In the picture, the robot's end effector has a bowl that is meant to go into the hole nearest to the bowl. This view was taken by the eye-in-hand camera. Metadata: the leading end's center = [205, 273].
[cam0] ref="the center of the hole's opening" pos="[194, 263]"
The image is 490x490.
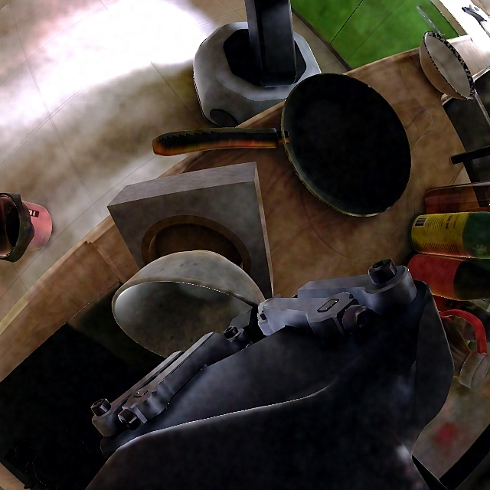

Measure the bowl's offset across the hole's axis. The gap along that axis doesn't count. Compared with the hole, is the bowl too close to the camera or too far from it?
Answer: Too close
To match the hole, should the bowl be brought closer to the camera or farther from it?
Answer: Farther
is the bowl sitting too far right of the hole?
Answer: yes
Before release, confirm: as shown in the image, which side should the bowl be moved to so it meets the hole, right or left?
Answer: Left
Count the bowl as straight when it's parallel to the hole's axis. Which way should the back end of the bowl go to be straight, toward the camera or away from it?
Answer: Toward the camera, by 2°.
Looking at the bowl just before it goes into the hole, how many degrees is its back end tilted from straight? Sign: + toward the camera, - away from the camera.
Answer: -2°
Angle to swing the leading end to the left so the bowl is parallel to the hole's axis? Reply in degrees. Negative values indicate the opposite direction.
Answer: -1
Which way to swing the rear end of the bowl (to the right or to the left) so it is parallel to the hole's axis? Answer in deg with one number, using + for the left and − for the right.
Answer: 1
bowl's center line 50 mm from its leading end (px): [193, 326]
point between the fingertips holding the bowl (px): [265, 305]
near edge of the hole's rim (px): [204, 225]
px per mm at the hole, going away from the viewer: 0.8
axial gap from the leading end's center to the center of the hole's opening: 23 mm
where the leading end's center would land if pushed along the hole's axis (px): [210, 254]
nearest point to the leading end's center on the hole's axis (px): [188, 281]
